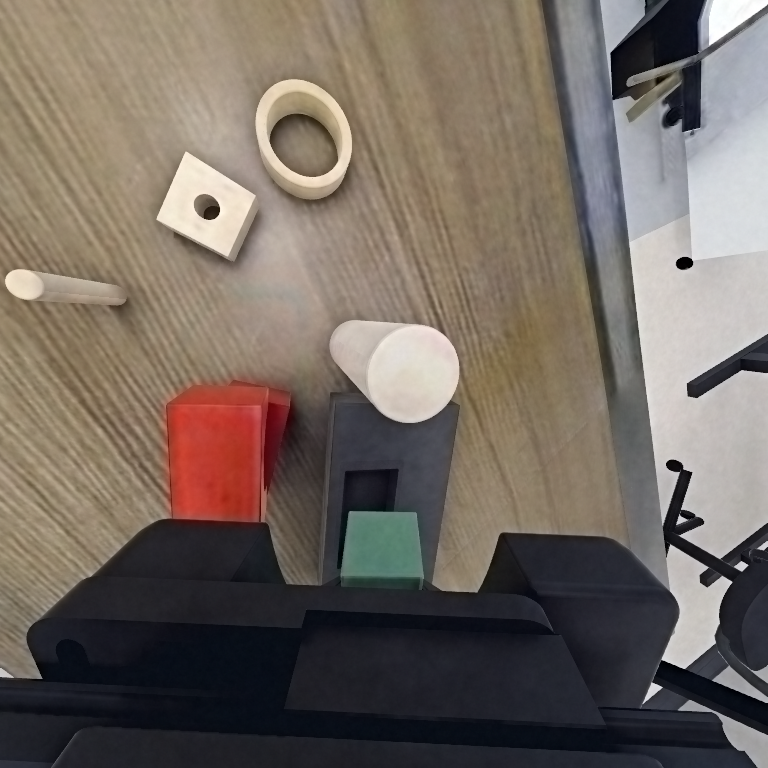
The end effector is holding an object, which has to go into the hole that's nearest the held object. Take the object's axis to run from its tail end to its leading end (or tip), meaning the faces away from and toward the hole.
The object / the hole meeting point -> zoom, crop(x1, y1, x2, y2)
crop(260, 420, 530, 690)
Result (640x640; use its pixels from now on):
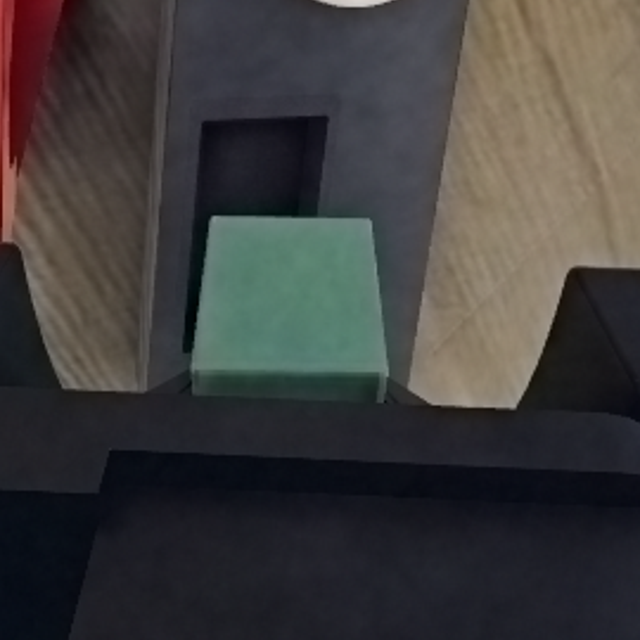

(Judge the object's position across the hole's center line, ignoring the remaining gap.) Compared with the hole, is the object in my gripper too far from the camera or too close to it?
It's too close to the camera.

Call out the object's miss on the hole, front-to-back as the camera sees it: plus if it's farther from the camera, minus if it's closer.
-1 mm

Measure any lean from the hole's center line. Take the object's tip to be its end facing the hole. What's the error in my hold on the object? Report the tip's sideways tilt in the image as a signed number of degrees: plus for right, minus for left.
19°

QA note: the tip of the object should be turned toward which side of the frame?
Left

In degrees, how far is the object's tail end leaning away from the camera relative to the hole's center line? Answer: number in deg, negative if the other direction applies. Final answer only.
9

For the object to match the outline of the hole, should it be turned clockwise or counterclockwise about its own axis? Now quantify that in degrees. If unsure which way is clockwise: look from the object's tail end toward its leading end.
clockwise, 7°

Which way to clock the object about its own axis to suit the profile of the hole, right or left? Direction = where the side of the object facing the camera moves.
right

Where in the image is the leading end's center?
x=287, y=319

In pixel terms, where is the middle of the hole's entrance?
x=255, y=235

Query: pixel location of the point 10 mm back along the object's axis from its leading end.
x=287, y=369

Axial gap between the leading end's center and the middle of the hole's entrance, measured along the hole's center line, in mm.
29 mm

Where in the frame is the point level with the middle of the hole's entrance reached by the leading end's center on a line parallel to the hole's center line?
x=254, y=229
